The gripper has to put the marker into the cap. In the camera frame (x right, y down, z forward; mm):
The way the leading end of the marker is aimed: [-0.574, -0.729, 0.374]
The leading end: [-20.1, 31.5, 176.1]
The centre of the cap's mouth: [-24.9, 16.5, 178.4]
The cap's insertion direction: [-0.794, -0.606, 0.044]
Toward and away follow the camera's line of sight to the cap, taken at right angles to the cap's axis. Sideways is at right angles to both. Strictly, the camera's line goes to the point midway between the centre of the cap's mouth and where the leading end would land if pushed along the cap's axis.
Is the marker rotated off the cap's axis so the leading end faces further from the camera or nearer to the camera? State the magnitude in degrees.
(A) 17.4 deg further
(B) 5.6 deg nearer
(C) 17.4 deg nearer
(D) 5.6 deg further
A
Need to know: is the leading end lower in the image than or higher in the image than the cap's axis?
lower
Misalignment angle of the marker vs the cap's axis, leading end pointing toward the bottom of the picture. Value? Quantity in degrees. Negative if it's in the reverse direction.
-16.7
